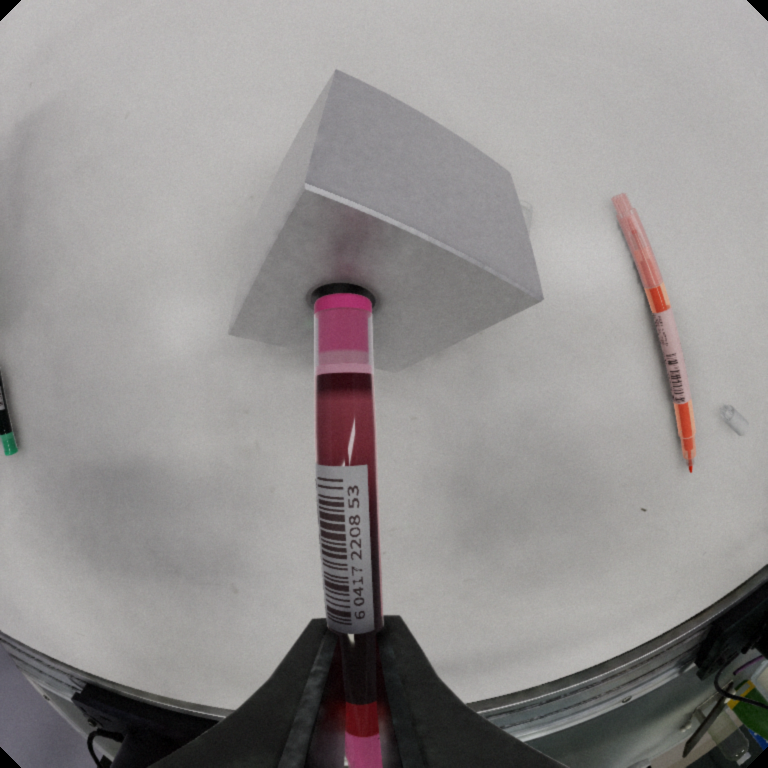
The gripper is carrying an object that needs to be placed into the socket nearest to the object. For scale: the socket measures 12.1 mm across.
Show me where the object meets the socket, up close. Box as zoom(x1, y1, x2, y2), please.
zoom(220, 160, 550, 490)
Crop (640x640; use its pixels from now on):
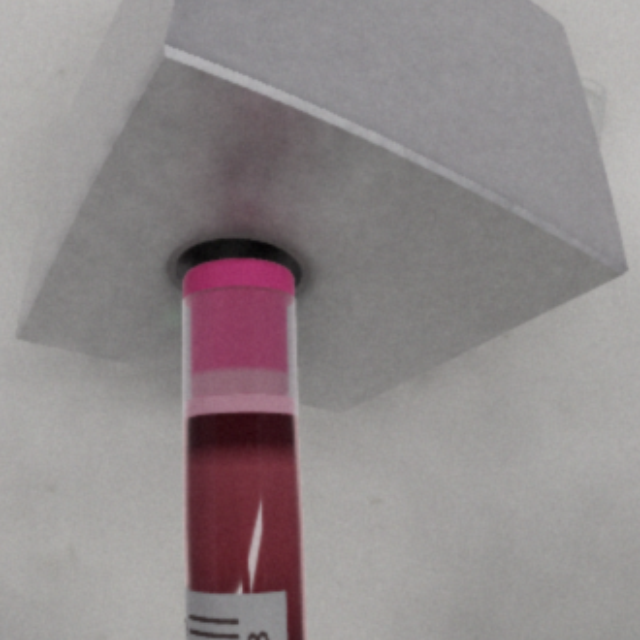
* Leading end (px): x=238, y=273
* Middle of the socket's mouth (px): x=238, y=273
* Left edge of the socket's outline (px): x=174, y=269
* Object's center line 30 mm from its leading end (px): x=246, y=619
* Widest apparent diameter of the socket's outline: 127 px
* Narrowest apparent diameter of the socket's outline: 65 px
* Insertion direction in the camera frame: [0.01, -0.95, 0.31]
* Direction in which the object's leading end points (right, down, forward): [-0.03, -1.00, 0.07]
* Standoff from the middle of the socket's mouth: 2.6 mm
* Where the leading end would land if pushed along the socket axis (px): x=240, y=248
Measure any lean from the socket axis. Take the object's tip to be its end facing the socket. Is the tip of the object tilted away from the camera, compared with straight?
No
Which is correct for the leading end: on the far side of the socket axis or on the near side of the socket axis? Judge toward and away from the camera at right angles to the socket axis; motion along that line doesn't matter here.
Near side
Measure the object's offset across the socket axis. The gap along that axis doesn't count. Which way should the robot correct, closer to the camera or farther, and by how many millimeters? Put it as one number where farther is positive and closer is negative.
+4.4 mm
